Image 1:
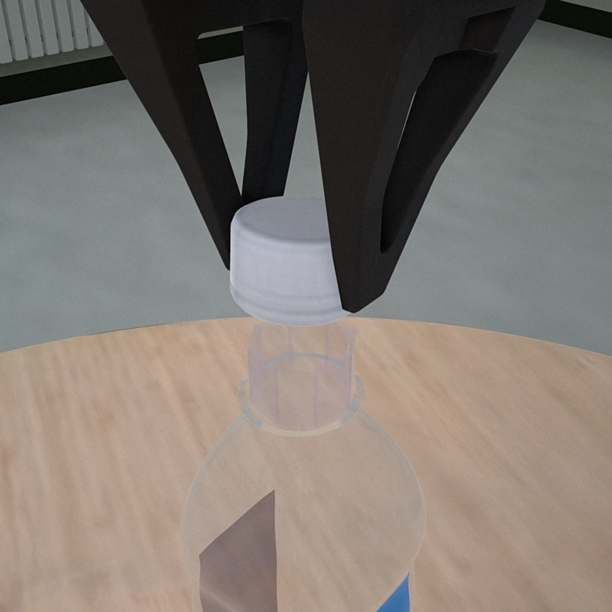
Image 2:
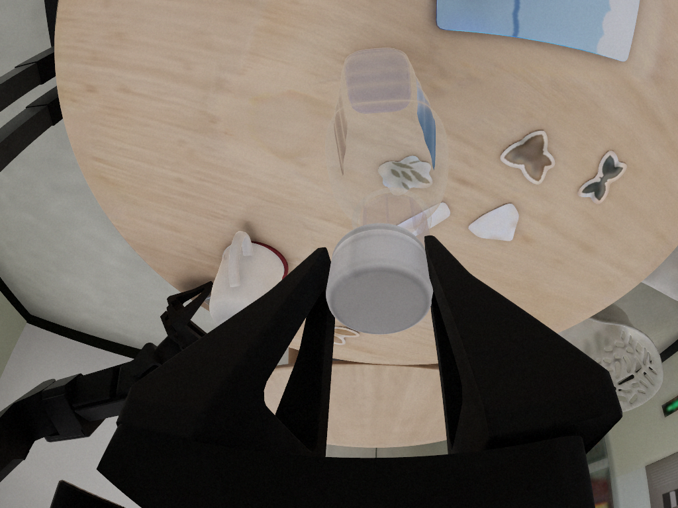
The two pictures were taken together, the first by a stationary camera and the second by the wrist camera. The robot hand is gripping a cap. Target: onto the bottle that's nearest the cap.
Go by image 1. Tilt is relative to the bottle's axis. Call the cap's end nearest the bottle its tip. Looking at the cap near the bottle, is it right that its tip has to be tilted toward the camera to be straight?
No
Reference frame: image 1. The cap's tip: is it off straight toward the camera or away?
Toward, by 5.5°.
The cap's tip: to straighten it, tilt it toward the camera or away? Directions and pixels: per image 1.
Away, by 5.5°.
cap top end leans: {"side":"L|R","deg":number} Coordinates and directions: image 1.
{"side":"R","deg":4.2}
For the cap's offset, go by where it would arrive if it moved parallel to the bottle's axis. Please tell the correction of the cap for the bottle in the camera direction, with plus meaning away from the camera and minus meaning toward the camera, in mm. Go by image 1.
-6.8 mm
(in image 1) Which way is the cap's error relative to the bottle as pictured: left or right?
Left
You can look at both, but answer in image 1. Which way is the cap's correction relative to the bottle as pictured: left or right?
Right
